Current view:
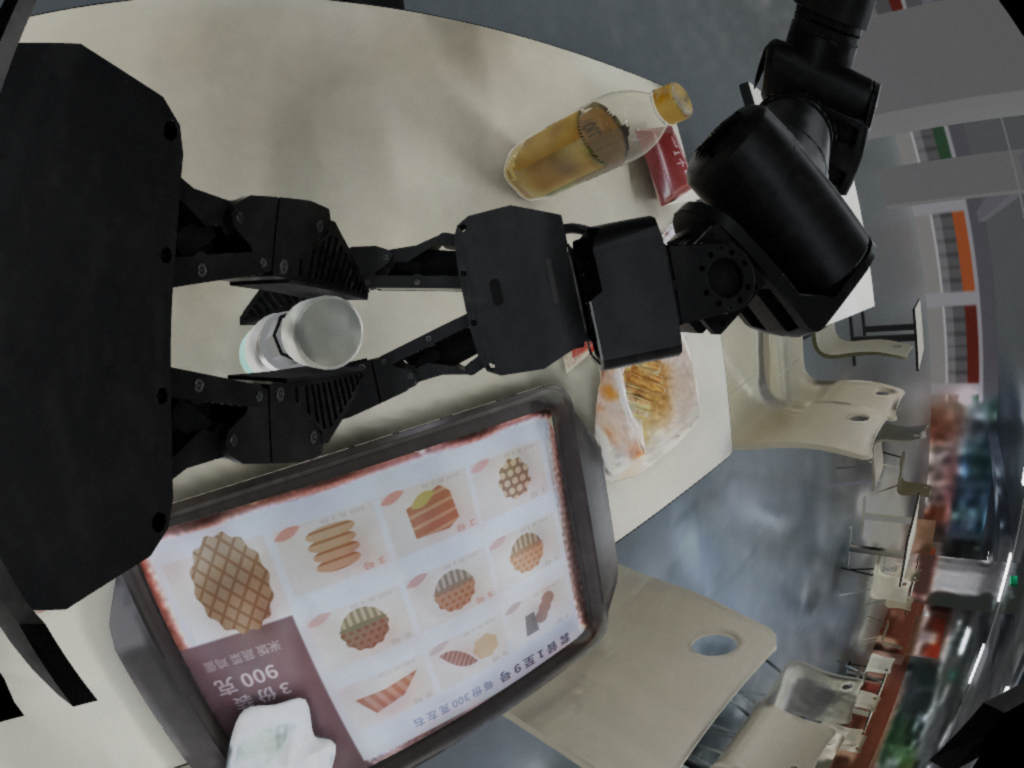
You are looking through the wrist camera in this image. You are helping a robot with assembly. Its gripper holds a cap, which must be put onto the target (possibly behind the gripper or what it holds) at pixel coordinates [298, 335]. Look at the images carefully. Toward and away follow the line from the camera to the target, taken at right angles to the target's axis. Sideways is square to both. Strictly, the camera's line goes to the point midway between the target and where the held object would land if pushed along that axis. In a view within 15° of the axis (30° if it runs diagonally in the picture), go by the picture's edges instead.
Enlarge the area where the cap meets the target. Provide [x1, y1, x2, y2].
[260, 270, 380, 390]
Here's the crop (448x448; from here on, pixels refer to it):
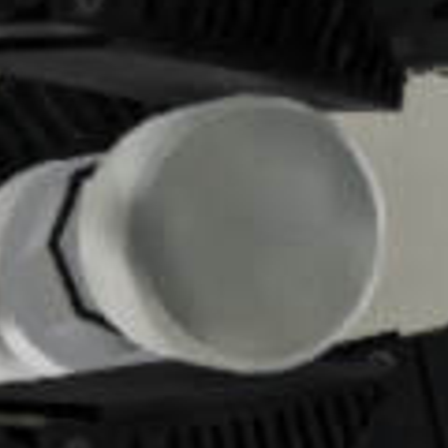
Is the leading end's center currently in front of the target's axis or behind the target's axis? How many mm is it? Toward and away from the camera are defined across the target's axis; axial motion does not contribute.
behind, 4.7 mm
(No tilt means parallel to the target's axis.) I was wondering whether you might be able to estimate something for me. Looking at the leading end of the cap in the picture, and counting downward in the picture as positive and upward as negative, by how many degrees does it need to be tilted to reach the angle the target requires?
+6.9°
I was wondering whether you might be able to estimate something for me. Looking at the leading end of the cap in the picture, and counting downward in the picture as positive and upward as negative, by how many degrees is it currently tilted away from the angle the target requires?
-6.9°
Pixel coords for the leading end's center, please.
[198, 234]
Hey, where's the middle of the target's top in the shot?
[144, 243]
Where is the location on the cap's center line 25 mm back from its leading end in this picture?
[261, 233]
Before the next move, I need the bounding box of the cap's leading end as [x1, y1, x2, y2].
[78, 108, 314, 360]
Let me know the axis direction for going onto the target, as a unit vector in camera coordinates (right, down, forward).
[-0.62, 0.03, 0.79]
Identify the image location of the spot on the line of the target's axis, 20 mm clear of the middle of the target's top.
[183, 222]
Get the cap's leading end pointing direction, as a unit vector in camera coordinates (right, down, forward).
[-0.64, -0.09, 0.77]
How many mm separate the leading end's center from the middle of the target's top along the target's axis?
Can't tell exactly when looking along the axis: probably 0 to 18 mm. A side view would help.
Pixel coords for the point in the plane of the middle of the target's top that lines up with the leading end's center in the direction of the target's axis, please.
[183, 241]
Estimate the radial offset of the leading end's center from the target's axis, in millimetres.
5.1 mm
